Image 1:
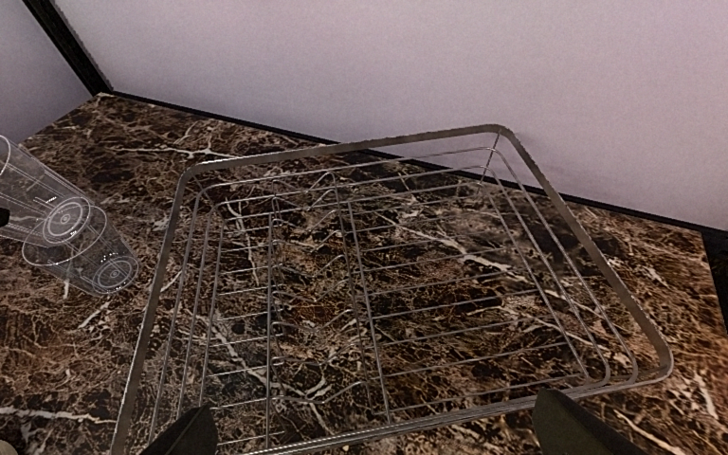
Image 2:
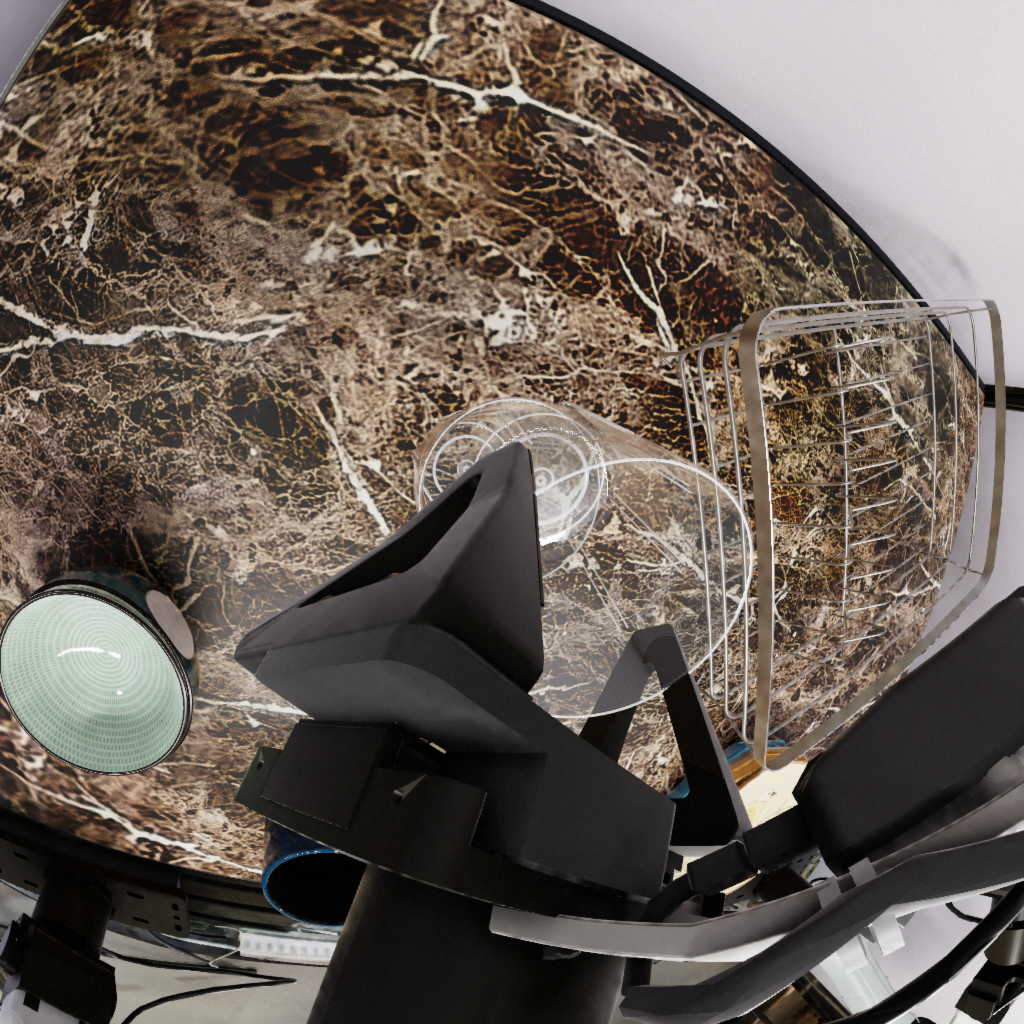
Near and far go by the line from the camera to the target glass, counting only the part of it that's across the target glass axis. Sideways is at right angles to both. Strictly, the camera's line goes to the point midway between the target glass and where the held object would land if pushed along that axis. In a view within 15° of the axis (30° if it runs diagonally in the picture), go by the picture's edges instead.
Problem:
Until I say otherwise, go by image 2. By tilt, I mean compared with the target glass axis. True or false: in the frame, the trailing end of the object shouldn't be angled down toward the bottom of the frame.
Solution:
True

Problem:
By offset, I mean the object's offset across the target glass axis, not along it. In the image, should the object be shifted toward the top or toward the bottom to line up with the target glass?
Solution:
Toward the bottom

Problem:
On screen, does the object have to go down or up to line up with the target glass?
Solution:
Down

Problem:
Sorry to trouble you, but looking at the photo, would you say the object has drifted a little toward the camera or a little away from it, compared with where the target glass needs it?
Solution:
away

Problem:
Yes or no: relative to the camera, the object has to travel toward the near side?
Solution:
Yes
